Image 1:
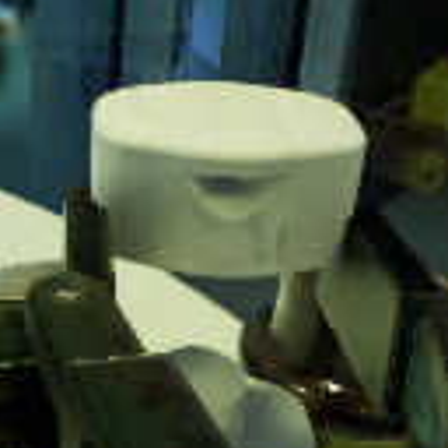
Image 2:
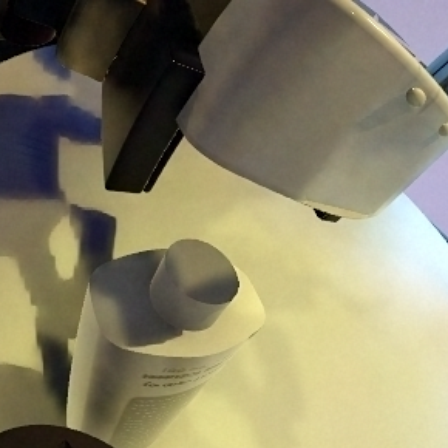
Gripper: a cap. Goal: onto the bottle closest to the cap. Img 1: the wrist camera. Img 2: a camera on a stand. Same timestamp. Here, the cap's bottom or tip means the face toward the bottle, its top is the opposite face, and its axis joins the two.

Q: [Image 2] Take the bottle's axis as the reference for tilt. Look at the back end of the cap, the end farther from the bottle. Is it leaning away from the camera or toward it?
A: Away
